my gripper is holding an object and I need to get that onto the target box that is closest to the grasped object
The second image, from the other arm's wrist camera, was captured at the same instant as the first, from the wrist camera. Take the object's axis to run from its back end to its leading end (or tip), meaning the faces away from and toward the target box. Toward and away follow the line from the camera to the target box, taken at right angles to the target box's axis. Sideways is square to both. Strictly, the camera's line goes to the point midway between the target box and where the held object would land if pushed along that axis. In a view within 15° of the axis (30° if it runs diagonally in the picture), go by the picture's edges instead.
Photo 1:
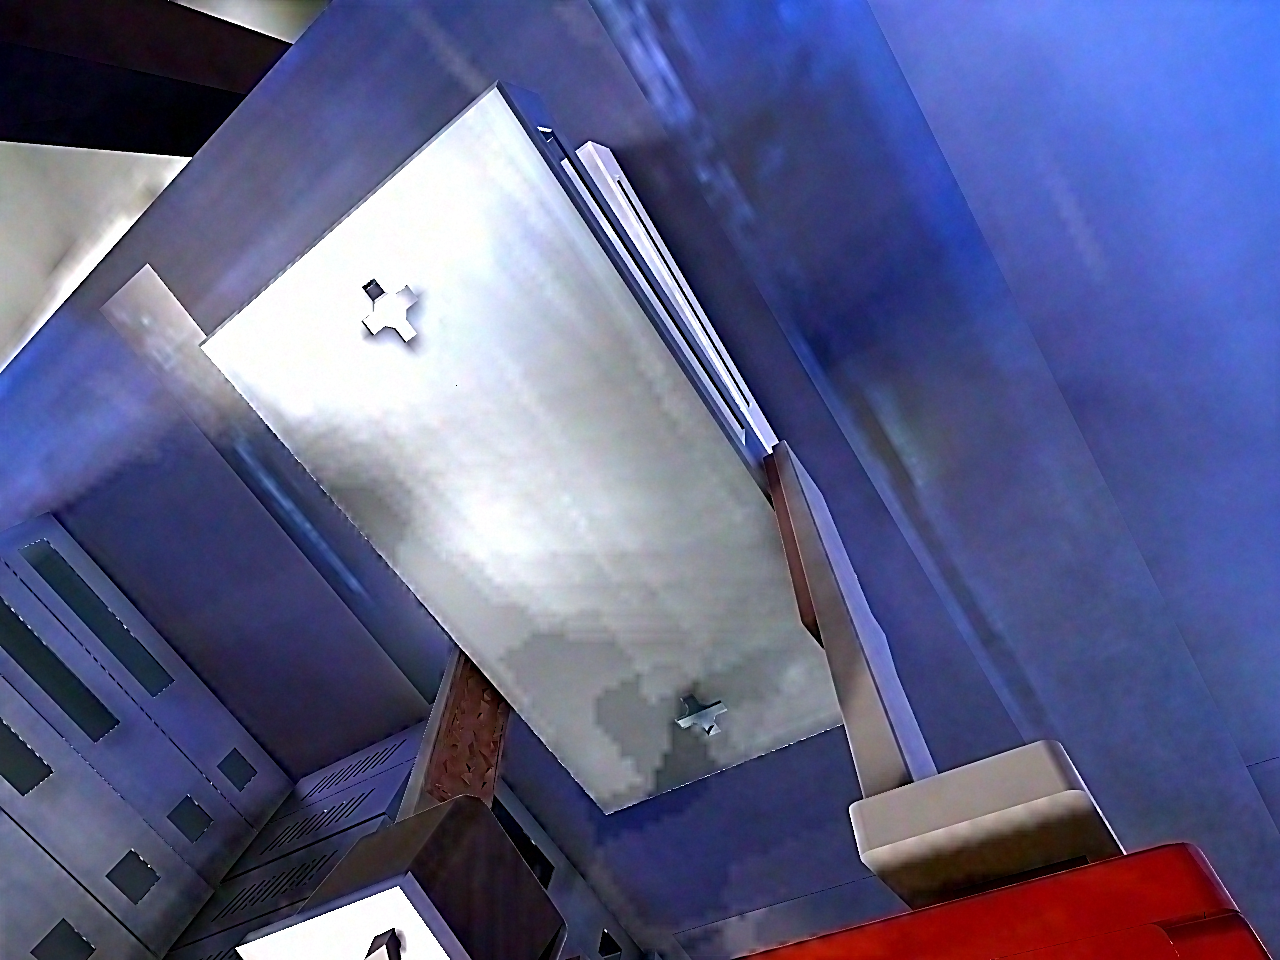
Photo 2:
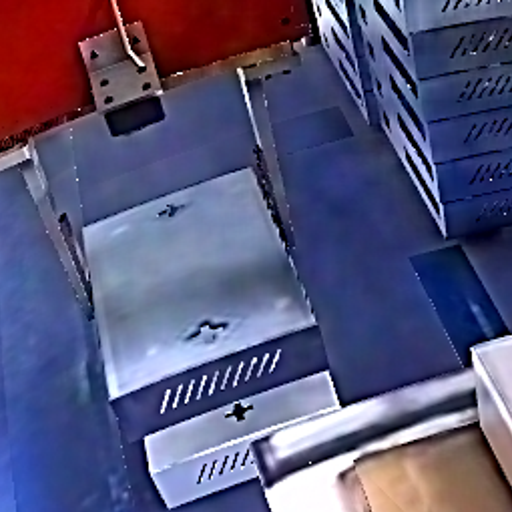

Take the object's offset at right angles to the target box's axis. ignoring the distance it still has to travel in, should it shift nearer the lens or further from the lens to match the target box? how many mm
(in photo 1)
further from the lens, 5.7 mm

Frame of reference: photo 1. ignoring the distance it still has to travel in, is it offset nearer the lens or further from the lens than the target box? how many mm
nearer the lens, 5.7 mm

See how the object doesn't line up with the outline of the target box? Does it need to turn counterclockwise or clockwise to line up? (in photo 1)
clockwise

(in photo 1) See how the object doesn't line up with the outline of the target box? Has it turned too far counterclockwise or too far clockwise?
counterclockwise

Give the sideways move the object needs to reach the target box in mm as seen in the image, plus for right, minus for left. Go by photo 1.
+4.7 mm

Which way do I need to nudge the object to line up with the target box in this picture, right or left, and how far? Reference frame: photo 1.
Right, 4.7 mm

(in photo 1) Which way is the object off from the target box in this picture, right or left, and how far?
Left, 4.7 mm

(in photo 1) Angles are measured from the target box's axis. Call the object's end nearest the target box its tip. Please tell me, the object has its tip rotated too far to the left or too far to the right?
Too far to the left.

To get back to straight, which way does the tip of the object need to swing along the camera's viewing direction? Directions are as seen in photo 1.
Away from the camera

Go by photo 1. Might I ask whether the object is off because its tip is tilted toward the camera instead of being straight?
Yes

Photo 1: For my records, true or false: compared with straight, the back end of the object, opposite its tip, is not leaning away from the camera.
False
